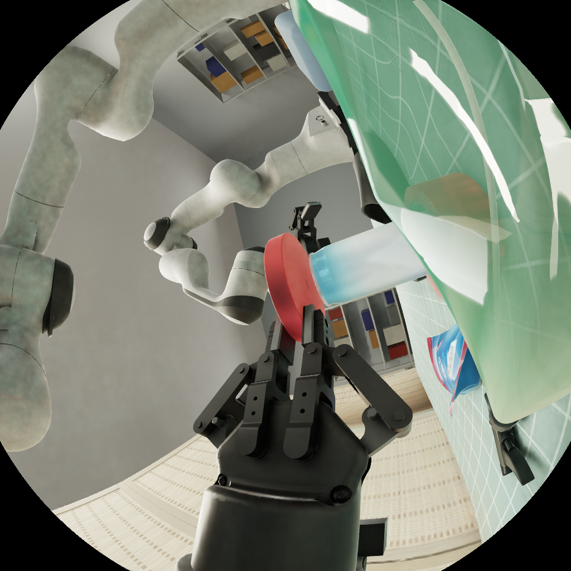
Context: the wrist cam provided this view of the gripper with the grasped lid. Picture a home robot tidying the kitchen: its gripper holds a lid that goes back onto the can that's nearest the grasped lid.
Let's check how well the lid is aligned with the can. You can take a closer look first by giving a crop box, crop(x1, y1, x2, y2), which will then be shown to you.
crop(210, 180, 360, 330)
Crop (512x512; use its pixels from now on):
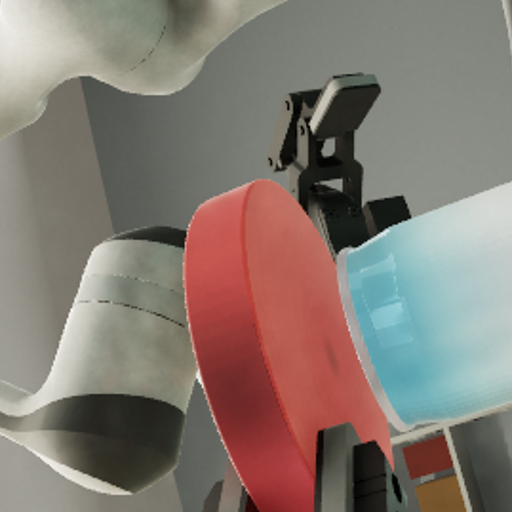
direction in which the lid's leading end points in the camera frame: [0.89, -0.30, -0.34]
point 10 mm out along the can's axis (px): (339, 352)
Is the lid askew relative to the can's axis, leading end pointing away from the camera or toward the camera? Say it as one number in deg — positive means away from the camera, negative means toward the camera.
0
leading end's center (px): (331, 357)
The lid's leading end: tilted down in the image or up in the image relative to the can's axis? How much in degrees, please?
down, 1 deg
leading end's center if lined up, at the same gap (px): (335, 353)
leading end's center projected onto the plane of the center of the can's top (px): (371, 343)
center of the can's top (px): (374, 339)
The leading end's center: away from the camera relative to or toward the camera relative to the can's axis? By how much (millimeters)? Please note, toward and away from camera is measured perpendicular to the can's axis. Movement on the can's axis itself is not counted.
Hard to tell from this view: somewhere between 13.0 mm toward and 2.0 mm toward. I'd look again from closer, or from another side.
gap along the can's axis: 10.9 mm
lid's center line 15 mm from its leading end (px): (278, 374)
